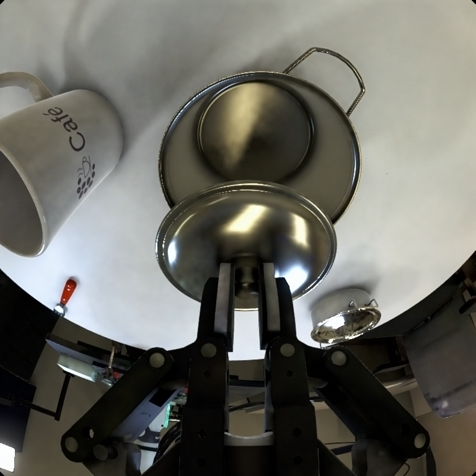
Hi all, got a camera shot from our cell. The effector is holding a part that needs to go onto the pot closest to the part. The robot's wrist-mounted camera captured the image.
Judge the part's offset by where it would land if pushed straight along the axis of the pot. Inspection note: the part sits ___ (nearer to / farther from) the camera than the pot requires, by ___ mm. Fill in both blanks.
Farther from, 42.2 mm

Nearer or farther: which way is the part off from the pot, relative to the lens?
Farther
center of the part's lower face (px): (246, 263)
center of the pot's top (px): (262, 180)
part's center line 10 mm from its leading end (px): (246, 278)
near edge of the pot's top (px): (256, 70)
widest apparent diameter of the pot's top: 204 px
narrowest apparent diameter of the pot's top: 183 px
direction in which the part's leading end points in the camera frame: [0.01, -0.66, 0.75]
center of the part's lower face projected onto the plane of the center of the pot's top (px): (246, 249)
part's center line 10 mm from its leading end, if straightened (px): (246, 278)
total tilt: 1 degree
